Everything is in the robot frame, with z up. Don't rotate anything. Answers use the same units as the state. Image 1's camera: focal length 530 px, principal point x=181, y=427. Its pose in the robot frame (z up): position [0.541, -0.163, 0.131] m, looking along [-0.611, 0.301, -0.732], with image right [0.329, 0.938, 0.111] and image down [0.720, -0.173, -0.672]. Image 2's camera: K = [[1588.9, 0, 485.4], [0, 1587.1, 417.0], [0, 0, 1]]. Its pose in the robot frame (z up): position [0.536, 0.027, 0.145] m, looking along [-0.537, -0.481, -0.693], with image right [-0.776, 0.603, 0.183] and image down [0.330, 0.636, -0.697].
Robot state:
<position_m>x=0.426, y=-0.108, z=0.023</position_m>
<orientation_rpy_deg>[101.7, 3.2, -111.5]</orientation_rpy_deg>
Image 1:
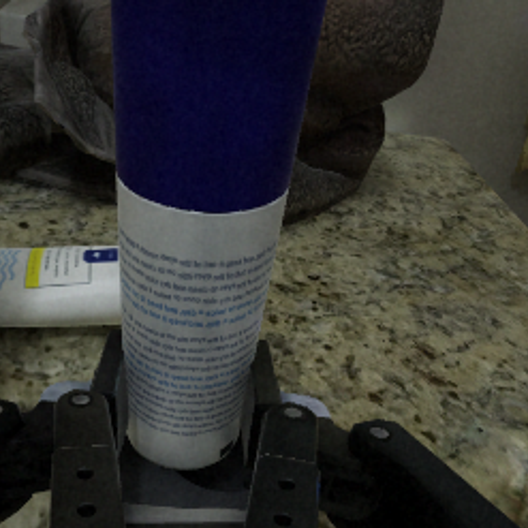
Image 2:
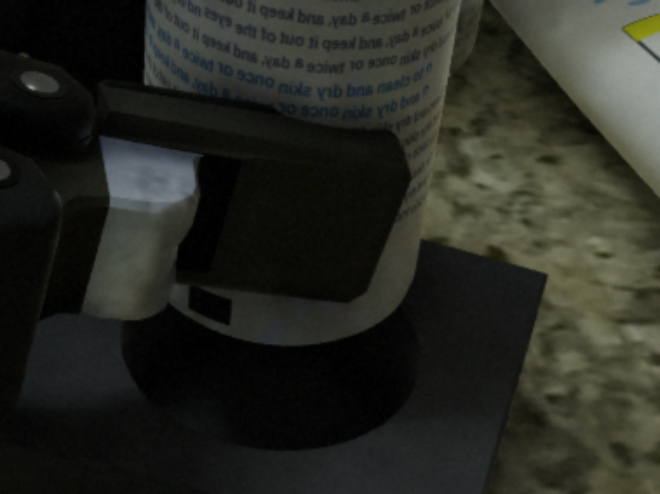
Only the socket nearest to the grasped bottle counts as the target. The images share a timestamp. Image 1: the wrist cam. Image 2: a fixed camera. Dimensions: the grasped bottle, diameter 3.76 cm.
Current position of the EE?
x=0.426, y=-0.108, z=0.023
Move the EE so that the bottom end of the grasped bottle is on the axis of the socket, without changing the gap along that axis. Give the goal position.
x=0.434, y=-0.097, z=0.023
